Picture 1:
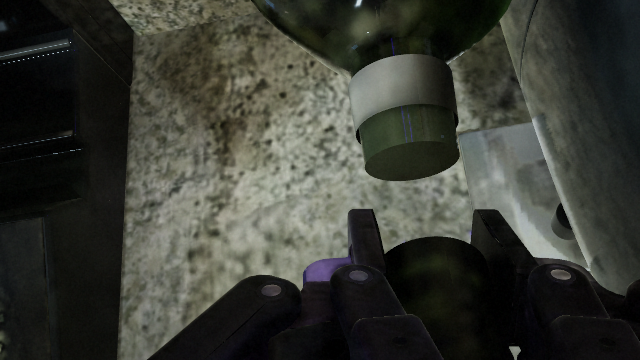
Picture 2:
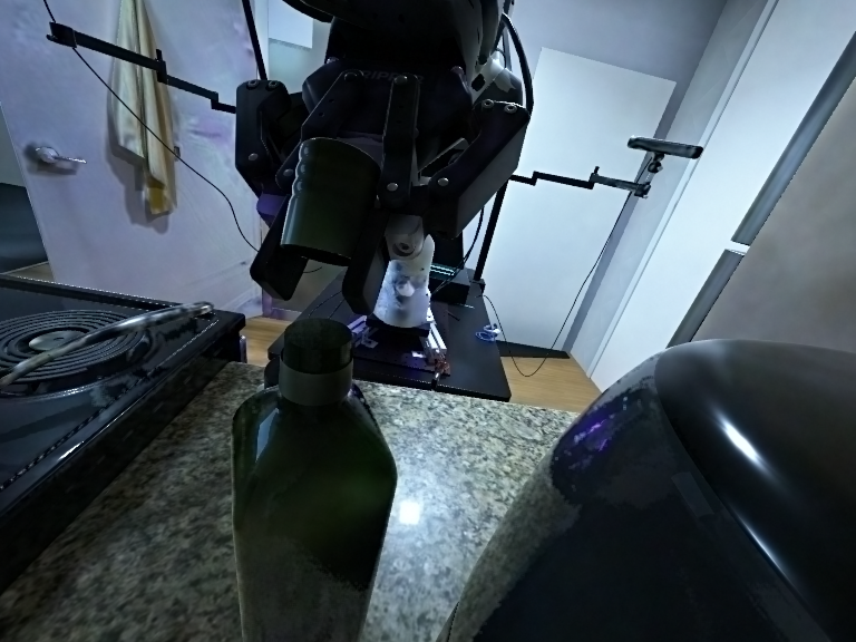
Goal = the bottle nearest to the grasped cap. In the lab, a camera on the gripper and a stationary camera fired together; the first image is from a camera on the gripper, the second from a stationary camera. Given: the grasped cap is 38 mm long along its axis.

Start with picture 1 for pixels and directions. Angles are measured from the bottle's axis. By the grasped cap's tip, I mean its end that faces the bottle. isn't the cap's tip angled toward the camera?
no

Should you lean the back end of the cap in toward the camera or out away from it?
away

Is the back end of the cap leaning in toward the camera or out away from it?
toward
